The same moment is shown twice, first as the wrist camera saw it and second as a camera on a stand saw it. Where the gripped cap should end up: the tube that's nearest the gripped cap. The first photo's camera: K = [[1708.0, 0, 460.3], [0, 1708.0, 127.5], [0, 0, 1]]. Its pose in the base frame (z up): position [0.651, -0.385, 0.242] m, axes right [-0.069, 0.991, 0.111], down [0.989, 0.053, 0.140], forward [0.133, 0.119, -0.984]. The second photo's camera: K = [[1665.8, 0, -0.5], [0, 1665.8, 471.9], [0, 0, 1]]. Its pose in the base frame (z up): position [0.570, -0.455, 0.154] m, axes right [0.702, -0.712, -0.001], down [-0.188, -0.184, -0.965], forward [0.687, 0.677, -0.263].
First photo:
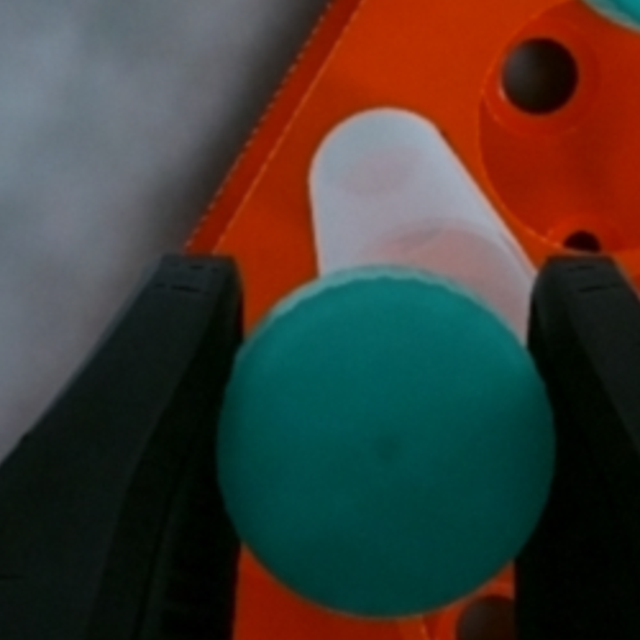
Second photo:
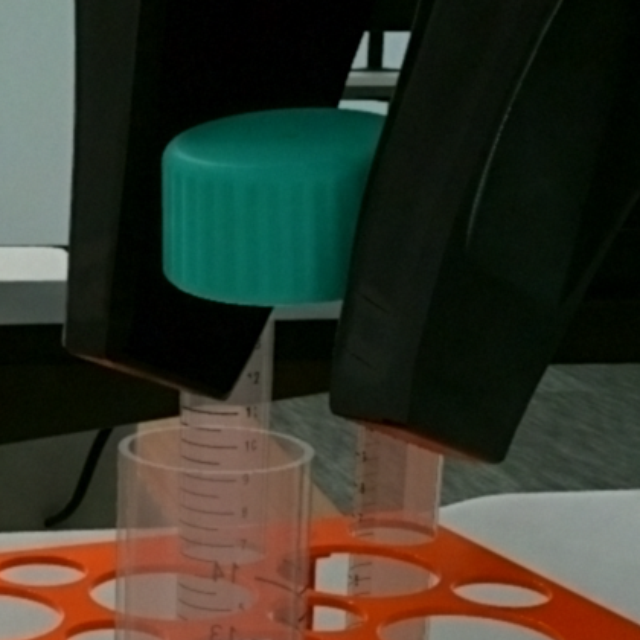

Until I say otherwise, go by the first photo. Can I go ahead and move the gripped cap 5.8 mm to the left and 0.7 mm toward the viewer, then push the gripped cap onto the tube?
No. That move goes the wrong way. Swing the gripped cap's back end 11° away from the viewer, pivoting on its leading end. Move the gripped cap 5.8 mm to the right and 0.7 mm toward the viewer. Then guide it straight on.
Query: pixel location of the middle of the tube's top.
(439, 327)
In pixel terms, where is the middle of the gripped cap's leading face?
(382, 427)
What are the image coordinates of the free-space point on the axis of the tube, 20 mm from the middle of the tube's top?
(470, 408)
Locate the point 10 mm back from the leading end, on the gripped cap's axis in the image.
(387, 448)
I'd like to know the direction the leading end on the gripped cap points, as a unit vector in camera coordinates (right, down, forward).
[-0.08, 0.05, 1.00]
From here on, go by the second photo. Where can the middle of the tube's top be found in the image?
(215, 448)
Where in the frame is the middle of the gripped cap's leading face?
(291, 262)
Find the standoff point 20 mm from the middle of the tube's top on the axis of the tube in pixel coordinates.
(223, 215)
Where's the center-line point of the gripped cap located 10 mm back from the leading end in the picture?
(288, 143)
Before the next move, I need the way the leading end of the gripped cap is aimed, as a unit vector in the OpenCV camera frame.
[0.10, 0.90, 0.42]
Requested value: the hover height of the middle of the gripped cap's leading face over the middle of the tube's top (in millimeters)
16.3 mm
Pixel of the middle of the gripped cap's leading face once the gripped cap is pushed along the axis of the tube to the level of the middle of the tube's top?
(283, 453)
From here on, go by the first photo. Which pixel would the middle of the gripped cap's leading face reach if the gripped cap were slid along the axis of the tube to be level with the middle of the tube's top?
(367, 359)
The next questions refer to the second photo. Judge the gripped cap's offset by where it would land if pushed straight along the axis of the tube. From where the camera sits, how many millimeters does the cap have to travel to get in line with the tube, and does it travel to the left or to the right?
5.7 mm, to the left
